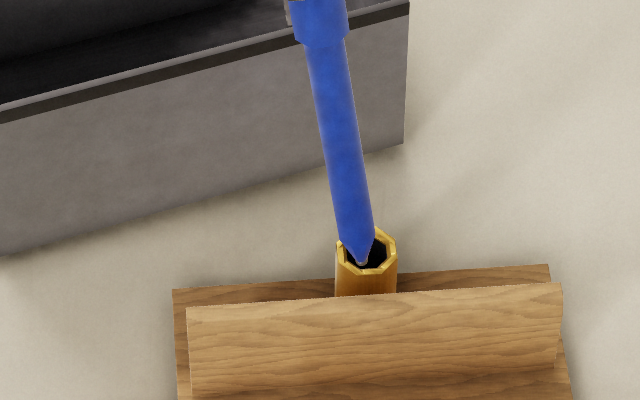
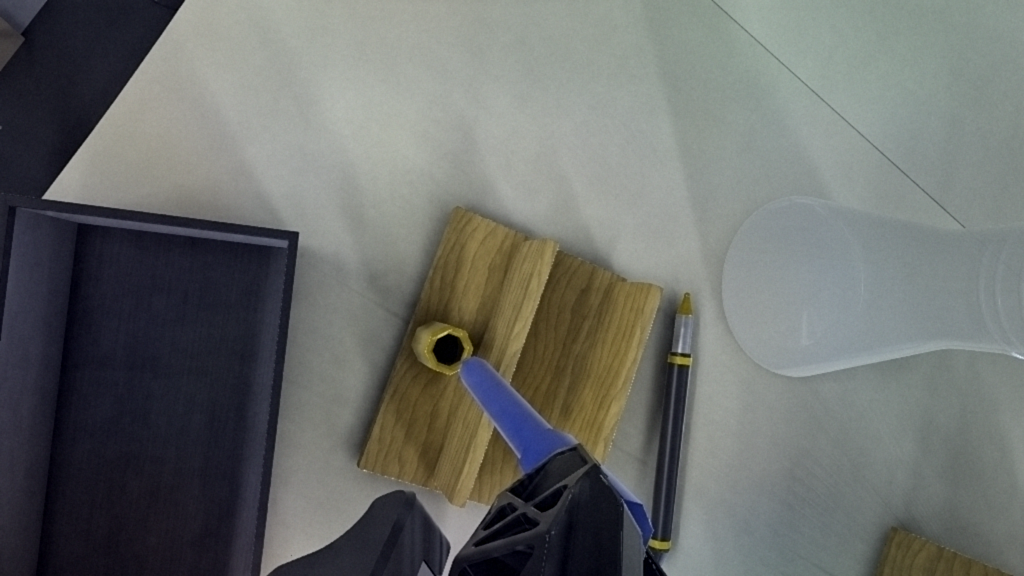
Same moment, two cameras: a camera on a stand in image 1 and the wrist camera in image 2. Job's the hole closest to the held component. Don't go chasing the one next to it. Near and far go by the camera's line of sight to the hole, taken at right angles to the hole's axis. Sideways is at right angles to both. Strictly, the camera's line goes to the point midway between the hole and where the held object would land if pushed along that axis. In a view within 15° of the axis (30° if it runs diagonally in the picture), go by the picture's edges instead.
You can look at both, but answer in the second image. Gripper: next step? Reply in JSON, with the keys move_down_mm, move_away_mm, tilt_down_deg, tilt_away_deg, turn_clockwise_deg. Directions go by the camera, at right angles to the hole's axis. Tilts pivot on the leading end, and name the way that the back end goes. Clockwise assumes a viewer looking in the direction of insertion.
{"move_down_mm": -1.4, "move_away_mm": -6.7, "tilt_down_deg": -7, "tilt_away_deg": 1, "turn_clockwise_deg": 0}
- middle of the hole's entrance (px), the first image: x=366, y=250
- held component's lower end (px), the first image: x=362, y=263
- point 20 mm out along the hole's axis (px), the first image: x=368, y=207
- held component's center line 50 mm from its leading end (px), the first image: x=342, y=151
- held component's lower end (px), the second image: x=465, y=361
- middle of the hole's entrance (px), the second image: x=449, y=350
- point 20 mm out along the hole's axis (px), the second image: x=463, y=356
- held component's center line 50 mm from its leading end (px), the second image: x=498, y=399
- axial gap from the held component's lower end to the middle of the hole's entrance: 3 mm
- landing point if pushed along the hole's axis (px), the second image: x=463, y=360
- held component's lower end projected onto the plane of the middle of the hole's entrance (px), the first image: x=362, y=269
